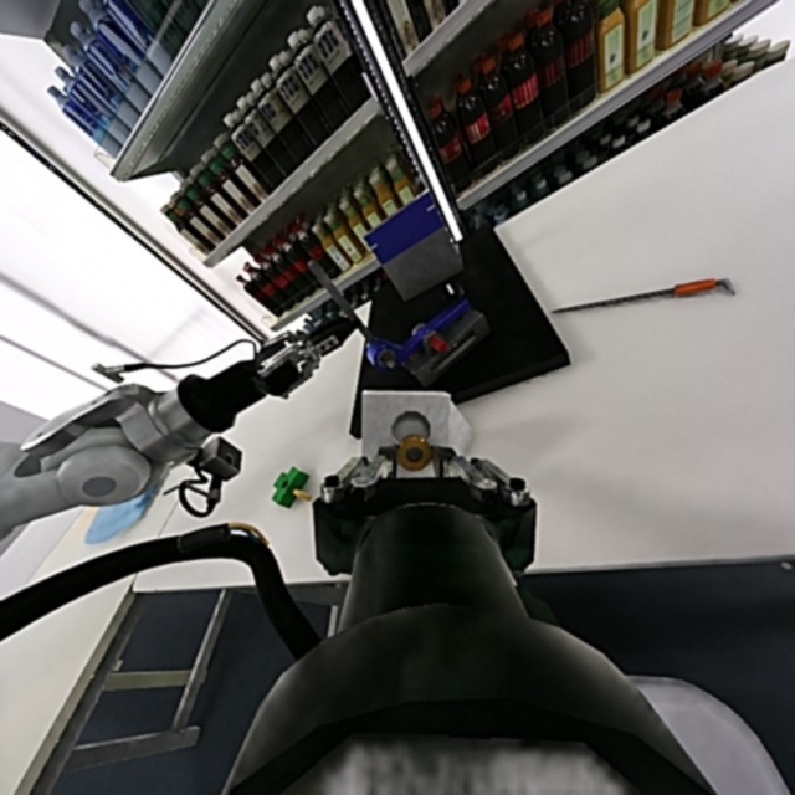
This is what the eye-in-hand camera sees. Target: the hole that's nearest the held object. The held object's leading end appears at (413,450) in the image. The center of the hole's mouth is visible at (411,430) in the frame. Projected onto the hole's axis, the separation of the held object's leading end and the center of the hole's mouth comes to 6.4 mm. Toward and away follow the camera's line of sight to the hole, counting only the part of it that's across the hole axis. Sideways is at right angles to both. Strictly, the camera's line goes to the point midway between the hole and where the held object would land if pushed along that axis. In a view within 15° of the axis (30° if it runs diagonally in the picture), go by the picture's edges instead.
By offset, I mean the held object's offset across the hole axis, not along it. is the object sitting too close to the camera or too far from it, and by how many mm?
too far from the camera, 15.2 mm

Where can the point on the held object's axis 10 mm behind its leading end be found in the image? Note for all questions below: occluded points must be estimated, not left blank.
(414,454)

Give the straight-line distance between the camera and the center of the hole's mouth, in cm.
24.0 cm

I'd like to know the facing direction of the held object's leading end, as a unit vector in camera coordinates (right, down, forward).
[0.02, -0.13, 0.99]

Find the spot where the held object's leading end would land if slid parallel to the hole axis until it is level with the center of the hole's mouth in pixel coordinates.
(412,447)

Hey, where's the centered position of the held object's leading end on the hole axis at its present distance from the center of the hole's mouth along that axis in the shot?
(411,432)
